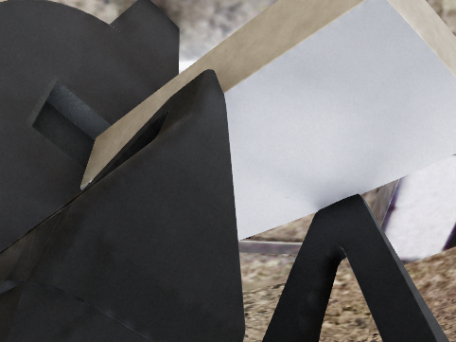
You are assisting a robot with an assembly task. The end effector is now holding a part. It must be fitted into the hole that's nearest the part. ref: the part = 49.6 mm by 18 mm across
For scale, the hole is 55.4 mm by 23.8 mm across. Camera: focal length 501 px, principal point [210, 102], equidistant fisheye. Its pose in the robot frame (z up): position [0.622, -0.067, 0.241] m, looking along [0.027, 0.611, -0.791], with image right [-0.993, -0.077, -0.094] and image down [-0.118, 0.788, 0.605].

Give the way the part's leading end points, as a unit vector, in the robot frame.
[0.61, 0.77, -0.18]
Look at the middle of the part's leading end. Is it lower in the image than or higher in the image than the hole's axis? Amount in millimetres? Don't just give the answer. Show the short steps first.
Leading end at [150, 198], hole at [109, 154]
Gap along the axis ≈ 5.8 mm
Pushed straight in, it lands at [138, 205]
Its miss has a component of 58.8 px down in the image
Scale that way ≈ 3.06 px/mm
Offset = 58.8 / 3.06 = 19.2 mm
Final answer: Lower, 19.2 mm
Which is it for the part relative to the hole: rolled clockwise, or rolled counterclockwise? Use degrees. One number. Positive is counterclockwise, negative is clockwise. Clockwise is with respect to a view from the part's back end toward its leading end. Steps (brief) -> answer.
Across its leading end, its midline runs from [85, 164] to [208, 228]
Matched to the hole, that would run from [88, 156] to [206, 235]
So it's rolled about 7° counterclockwise
Final answer: +7
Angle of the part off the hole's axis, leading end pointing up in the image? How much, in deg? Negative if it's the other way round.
+1
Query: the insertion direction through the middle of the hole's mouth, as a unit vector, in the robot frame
[0.68, 0.73, 0.00]
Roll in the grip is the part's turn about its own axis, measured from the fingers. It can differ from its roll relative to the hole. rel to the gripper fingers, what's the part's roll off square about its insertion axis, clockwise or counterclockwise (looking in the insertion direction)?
counterclockwise
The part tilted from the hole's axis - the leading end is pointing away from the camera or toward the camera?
Away
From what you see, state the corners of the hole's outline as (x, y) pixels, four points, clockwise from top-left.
[57, 80], [174, 176], [164, 227], [31, 126]
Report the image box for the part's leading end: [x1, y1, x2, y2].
[77, 140, 211, 252]
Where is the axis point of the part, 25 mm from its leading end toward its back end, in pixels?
[200, 173]
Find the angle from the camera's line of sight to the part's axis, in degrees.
39°
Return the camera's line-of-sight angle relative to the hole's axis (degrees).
49°
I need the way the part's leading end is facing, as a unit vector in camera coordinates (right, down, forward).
[-0.65, 0.42, 0.63]
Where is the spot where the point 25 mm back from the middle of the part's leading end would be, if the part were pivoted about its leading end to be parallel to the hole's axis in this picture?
[208, 165]
